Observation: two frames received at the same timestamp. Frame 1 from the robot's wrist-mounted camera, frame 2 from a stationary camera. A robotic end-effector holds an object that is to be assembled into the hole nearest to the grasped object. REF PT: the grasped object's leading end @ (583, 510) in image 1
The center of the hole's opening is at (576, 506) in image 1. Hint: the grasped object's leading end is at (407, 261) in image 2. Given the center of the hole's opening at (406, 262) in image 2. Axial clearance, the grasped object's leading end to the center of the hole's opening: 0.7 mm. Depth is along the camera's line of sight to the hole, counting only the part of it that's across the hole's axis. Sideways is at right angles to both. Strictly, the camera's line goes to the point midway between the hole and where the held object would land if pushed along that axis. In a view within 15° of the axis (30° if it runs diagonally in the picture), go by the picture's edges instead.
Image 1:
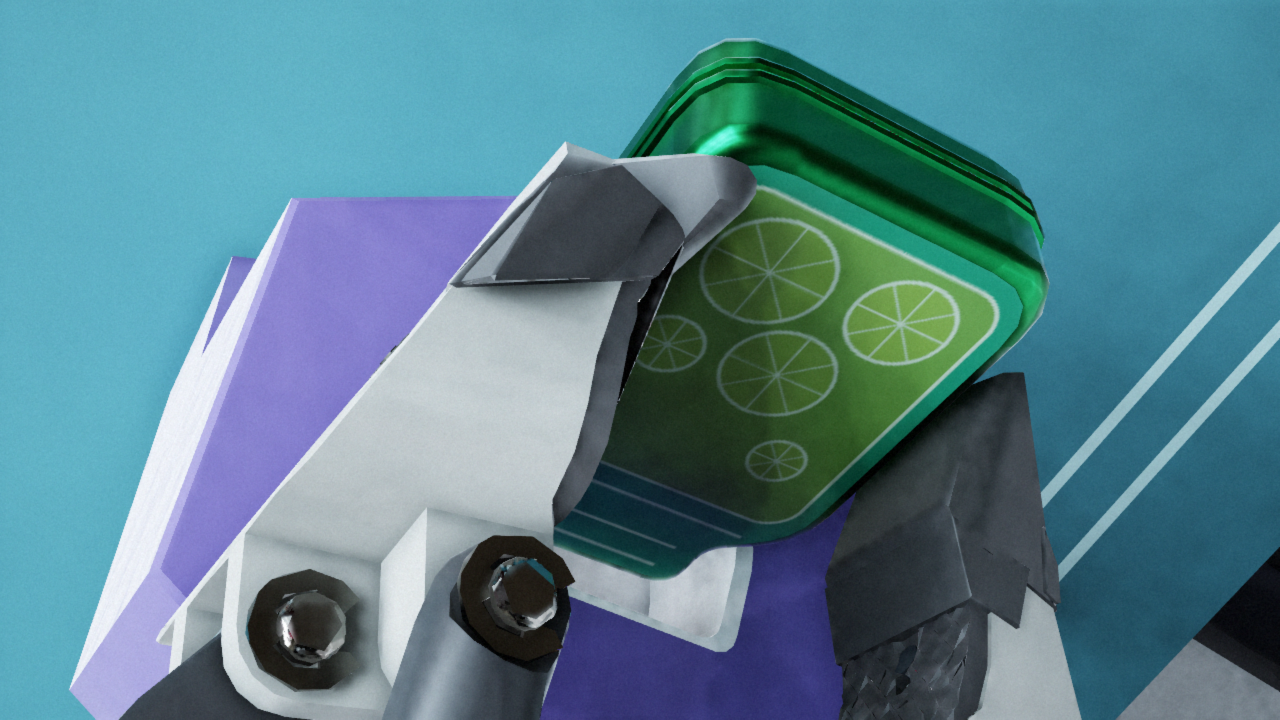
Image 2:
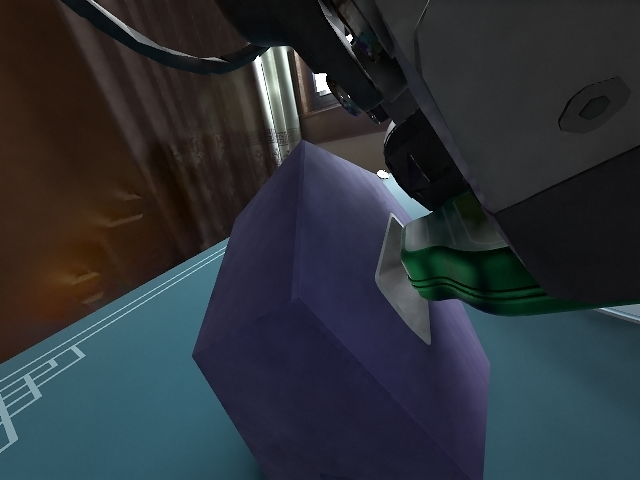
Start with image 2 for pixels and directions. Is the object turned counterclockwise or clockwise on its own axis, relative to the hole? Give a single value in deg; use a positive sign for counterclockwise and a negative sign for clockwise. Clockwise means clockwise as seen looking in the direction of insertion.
2
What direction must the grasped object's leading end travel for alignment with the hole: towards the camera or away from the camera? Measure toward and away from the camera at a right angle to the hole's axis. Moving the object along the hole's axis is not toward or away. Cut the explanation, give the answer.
away
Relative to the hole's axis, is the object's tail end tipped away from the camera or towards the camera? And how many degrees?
away, 6°
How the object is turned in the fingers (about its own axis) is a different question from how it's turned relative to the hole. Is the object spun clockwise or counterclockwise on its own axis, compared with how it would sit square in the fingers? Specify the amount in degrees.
counterclockwise, 1°
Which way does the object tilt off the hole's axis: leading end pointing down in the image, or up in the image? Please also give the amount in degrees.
up, 11°
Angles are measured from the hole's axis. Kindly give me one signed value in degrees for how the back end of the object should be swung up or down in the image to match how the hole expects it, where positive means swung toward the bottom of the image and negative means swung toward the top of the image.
-11°
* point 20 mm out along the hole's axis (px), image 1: (655, 441)
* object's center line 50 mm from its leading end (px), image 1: (818, 245)
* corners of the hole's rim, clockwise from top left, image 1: (427, 365), (743, 498), (724, 645), (384, 516)
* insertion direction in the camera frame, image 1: [-0.48, 0.44, 0.76]
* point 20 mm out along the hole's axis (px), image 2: (468, 232)
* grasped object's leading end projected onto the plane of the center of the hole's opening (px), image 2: (405, 262)
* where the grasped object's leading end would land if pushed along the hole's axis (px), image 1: (581, 512)
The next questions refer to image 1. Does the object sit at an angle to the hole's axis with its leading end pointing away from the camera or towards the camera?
towards
